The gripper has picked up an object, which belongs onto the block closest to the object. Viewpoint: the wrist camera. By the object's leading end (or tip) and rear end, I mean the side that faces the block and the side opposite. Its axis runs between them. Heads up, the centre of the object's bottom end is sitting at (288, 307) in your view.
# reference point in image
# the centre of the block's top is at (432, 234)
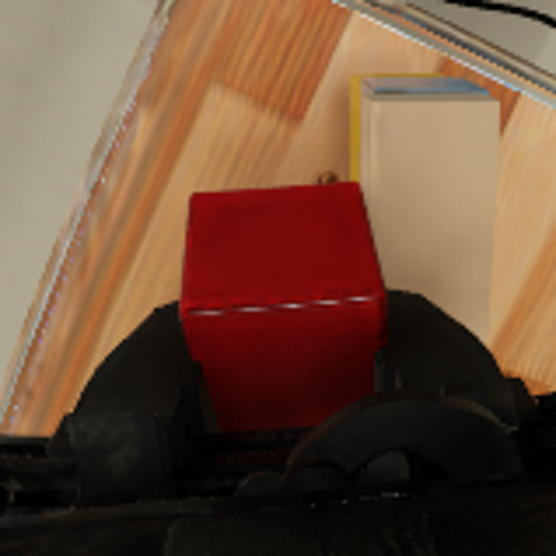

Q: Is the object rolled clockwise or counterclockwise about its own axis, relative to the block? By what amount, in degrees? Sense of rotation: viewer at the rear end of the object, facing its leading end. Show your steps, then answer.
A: Across its leading end, its midline runs from (212, 312) to (364, 299)
Matched to the block, that would run from (212, 307) to (364, 304)
So it's rolled about 5° counterclockwise
=> 5 deg counterclockwise

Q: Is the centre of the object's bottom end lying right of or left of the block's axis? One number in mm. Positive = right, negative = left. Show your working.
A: Leading end at (288, 307), block at (432, 234)
Gap along the axis ≈ 21.1 mm
Pushed straight on, it lands at (287, 271)
Its miss has a component of 150.2 px left
Scale that way ≈ 4.52 px/mm
Offset = 150.2 / 4.52 = 33.2 mm
=> -33.2

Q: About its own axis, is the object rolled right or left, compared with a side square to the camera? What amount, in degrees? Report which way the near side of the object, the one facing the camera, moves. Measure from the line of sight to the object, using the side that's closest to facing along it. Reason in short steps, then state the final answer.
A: Across its leading end, its midline runs from (212, 312) to (364, 299)
Square to the camera, that would run from (212, 310) to (364, 301)
So it's rolled about 2° left
=> 2 deg left

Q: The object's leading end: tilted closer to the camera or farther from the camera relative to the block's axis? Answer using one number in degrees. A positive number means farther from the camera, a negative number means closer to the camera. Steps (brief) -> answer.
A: Leading end at (288, 307)
20 mm back along its center line: (293, 384)
If it were straight, that would be at (290, 350)
The difference has a component of 37.8 px farther from the camera
At about 5.09 px/mm, that's 37.8 / 5.09 = 7.4 mm
Its rear end leans asin(7.4 / 20) = 22° that way, so its leading end points closer to the camera
=> -22
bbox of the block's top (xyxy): [364, 100, 501, 358]
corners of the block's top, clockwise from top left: (370, 100), (501, 100), (487, 351), (364, 358)
